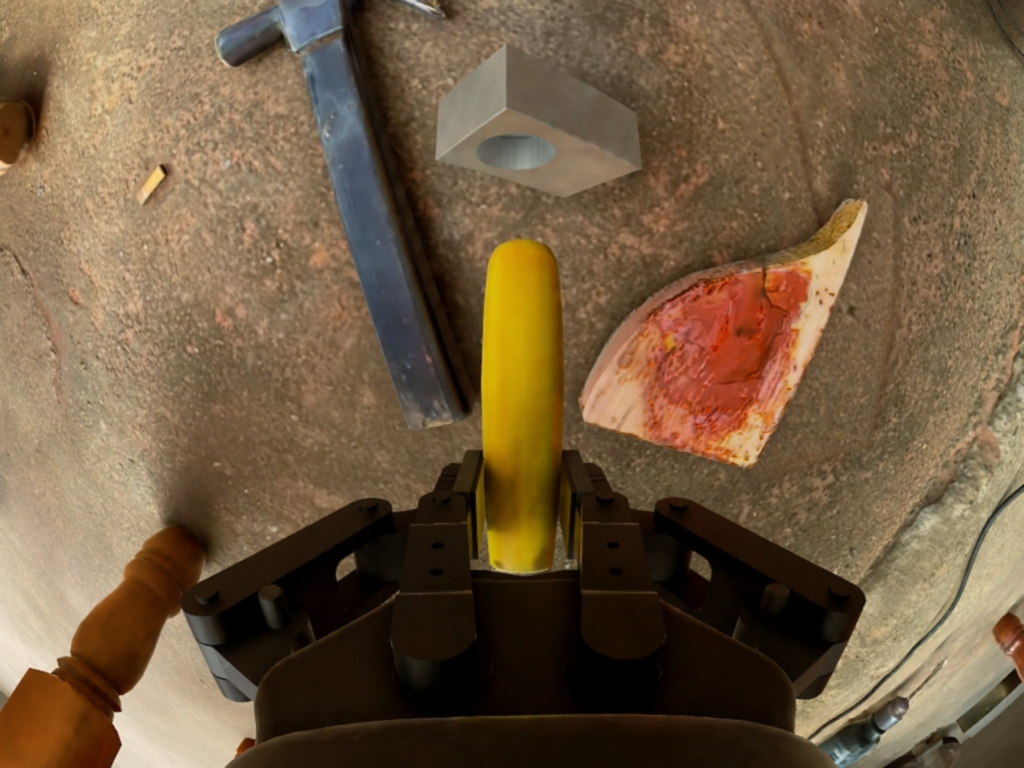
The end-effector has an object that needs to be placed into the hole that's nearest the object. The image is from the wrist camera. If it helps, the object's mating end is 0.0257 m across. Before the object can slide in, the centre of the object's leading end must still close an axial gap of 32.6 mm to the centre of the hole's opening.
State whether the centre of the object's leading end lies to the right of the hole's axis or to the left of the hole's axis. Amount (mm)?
2.4 mm right
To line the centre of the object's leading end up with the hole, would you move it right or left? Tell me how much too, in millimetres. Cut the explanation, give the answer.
2.4 mm left
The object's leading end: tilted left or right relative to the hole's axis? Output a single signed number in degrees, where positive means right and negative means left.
0
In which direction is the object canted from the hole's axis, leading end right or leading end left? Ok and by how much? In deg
0 degrees
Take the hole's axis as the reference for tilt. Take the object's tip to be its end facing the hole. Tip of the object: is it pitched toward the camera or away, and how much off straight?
Away, 9°
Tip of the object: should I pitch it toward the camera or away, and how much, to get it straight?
Toward, 9°
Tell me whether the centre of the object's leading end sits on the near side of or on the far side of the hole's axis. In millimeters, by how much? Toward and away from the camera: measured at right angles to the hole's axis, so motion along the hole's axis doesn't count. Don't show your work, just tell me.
11.0 mm to the far side
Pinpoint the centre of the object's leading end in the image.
(523, 246)
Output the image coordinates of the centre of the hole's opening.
(515, 152)
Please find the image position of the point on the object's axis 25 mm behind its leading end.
(523, 311)
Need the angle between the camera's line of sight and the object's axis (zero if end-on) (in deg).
65
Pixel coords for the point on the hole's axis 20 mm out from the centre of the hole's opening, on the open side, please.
(515, 203)
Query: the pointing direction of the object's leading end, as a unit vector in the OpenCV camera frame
[0.01, -0.99, 0.14]
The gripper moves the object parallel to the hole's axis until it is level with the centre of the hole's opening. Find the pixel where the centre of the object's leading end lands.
(522, 166)
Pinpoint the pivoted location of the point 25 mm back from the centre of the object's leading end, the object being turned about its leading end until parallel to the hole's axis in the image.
(523, 313)
